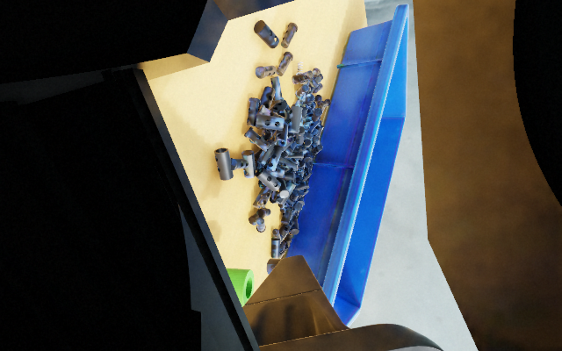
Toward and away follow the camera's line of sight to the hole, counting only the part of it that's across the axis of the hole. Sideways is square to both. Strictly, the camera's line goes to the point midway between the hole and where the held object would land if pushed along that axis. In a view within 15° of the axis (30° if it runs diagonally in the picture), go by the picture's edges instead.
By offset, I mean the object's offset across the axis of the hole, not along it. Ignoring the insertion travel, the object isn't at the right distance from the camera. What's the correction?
Move it farther from the camera.
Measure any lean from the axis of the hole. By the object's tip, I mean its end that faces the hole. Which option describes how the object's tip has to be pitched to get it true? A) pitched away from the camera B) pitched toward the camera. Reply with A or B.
B
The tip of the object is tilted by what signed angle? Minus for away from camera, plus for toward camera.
-14°
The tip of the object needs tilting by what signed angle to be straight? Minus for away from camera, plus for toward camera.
+14°
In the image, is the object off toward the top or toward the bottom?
Top
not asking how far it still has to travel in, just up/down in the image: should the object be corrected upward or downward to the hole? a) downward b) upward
a
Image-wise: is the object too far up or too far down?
Too far up
